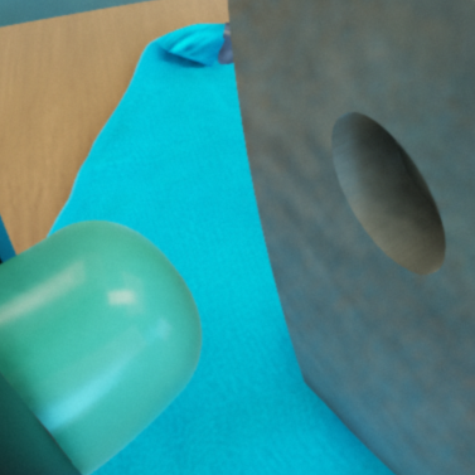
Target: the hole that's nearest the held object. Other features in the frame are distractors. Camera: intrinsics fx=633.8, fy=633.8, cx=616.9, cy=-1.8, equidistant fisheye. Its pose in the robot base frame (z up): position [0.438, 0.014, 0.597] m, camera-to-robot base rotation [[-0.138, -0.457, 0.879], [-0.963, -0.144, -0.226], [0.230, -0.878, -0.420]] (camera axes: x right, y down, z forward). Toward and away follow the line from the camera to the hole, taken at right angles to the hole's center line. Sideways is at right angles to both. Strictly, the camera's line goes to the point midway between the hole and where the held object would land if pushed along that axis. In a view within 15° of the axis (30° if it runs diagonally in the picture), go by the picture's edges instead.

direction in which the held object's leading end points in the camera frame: [0.66, -0.28, 0.69]
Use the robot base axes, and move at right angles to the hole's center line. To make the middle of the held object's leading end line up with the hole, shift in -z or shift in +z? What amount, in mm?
+z, 0.6 mm
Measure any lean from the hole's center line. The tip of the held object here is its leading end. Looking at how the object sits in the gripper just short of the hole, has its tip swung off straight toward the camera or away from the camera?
Its tip has swung 9° toward the camera.
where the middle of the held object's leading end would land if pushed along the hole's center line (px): [372, 189]
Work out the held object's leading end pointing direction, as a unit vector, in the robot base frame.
[0.65, -0.75, 0.11]
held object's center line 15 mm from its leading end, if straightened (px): [79, 340]
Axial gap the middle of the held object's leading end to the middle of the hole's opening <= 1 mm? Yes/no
no
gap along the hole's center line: 28.3 mm
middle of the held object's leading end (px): [187, 285]
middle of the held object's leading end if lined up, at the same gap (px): [195, 296]
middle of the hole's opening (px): [383, 196]
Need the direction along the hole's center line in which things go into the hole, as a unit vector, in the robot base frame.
[0.74, -0.67, 0.00]
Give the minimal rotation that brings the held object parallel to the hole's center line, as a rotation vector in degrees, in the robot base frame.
[4, 5, 7]
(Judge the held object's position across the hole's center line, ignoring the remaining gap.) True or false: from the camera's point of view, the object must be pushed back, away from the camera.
False
